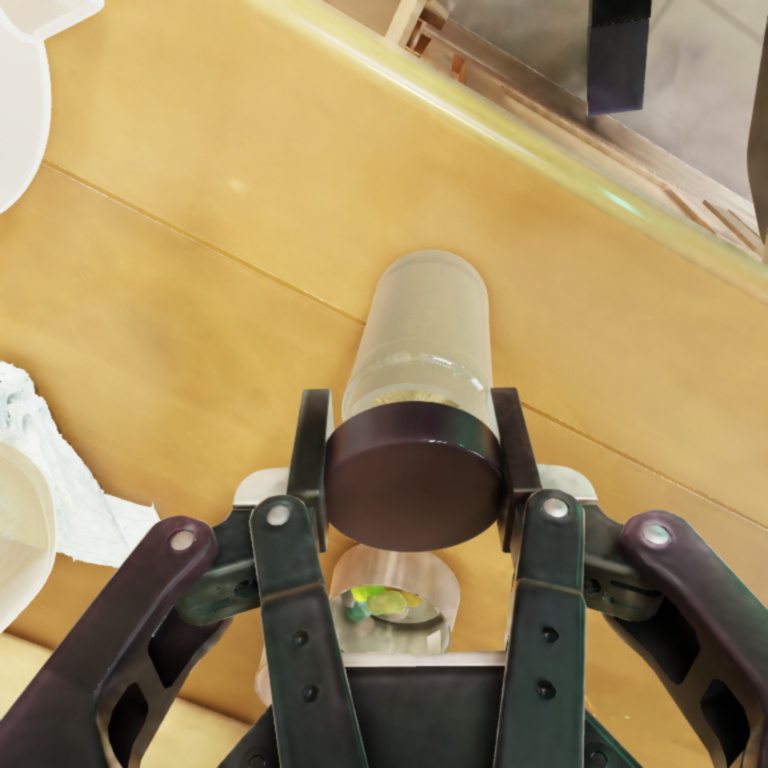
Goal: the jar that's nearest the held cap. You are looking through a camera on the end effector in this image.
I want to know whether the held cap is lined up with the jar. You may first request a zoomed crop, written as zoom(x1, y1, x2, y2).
zoom(270, 290, 590, 610)
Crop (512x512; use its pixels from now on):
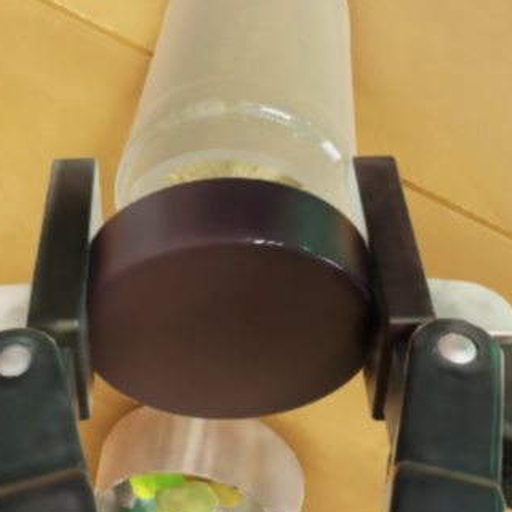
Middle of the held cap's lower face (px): (226, 276)
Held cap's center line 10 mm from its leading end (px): (228, 329)
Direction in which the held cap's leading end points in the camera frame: [0.00, -0.69, 0.72]
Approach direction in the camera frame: [0.11, -0.54, 0.83]
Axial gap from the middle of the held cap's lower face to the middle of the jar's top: 6.9 mm
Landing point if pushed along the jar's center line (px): (229, 248)
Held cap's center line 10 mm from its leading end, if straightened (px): (221, 320)
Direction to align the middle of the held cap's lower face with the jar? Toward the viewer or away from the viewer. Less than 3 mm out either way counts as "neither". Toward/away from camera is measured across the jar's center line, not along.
neither
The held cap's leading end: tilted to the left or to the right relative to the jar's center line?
Left
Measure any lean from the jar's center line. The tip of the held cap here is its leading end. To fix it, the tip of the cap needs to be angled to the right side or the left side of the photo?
It needs to be angled to the right side.
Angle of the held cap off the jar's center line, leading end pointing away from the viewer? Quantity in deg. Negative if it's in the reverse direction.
-10
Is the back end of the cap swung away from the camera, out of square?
Yes
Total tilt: 13°
